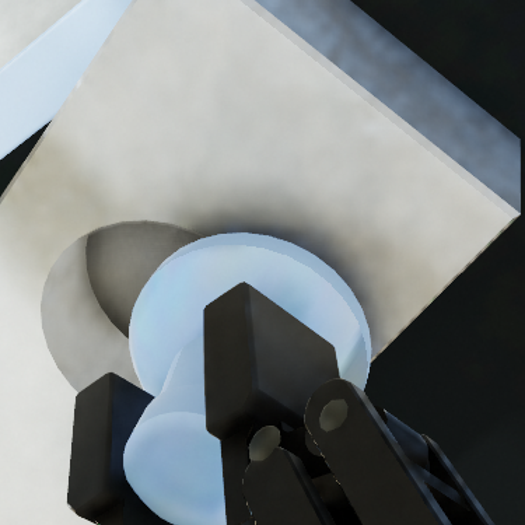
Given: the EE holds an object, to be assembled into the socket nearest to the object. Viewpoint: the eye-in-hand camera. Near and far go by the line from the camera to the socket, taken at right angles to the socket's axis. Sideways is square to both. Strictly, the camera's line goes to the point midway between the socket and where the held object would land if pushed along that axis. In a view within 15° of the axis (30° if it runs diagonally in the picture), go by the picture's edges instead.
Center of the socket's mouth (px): (159, 333)
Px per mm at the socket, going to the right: 6.7
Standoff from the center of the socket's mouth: 0.8 mm
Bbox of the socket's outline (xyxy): [41, 220, 281, 435]
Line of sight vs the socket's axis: 35 degrees
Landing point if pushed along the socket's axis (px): (253, 339)
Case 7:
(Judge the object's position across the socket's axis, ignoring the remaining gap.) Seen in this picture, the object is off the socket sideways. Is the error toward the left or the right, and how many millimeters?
Toward the right, 12.9 mm
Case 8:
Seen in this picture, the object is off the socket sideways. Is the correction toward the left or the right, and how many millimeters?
Toward the left, 12.9 mm
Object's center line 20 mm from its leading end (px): (217, 417)
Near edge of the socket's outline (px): (204, 235)
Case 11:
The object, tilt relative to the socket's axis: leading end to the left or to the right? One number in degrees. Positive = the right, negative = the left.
+1
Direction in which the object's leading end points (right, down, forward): [0.20, -0.44, 0.87]
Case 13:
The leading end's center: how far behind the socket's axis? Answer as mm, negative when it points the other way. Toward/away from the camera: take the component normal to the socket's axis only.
-6.5
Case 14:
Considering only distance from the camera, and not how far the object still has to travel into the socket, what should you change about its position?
Move it farther from the camera
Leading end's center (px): (252, 342)
